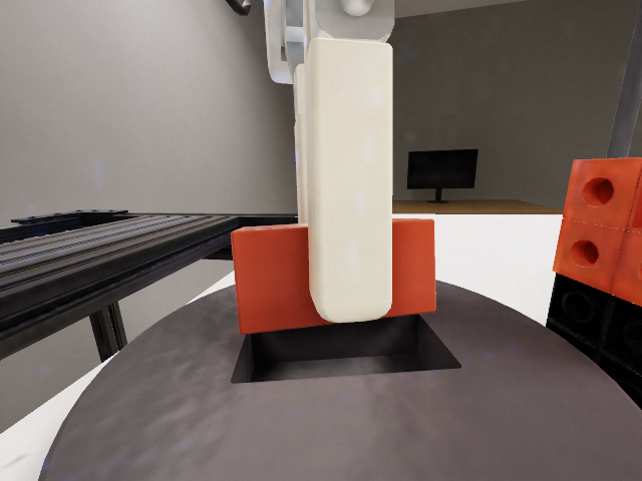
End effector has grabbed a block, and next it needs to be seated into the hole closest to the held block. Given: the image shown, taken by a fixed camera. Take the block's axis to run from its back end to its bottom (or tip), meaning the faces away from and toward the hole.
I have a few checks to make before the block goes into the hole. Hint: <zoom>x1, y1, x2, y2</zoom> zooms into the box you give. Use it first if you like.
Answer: <zoom>140, 91, 530, 481</zoom>
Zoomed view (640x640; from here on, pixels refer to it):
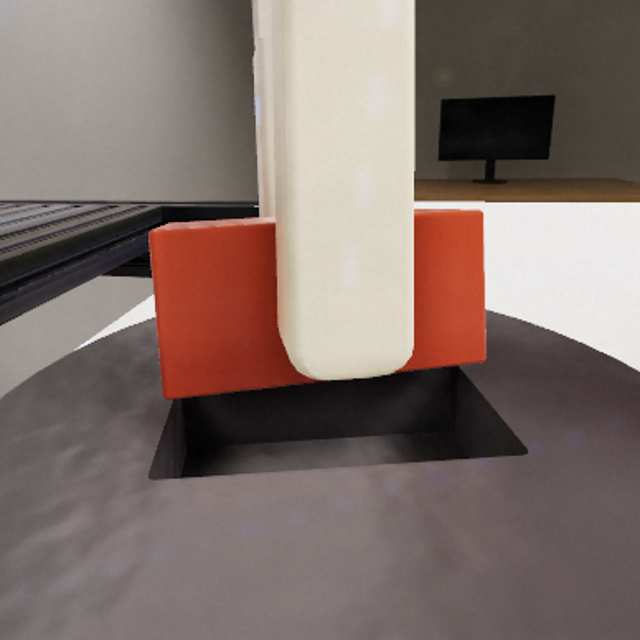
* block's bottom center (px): (317, 355)
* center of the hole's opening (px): (330, 411)
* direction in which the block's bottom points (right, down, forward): [0.05, 0.99, 0.10]
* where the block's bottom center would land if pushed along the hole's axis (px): (318, 379)
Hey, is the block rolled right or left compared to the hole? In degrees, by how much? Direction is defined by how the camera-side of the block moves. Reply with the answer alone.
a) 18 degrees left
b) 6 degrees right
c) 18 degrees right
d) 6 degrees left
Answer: b
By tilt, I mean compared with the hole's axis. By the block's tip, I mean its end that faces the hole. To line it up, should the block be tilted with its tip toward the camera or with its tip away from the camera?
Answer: Tilt it 9° with its tip away from the camera.
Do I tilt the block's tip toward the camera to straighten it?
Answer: No.
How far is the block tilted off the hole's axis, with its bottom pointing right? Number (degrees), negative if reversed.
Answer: 2
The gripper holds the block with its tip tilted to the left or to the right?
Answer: The tip is tilted to the right.
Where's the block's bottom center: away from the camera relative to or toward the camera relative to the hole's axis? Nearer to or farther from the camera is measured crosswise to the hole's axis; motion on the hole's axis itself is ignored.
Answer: away
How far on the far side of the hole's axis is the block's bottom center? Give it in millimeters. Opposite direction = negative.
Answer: 11.2
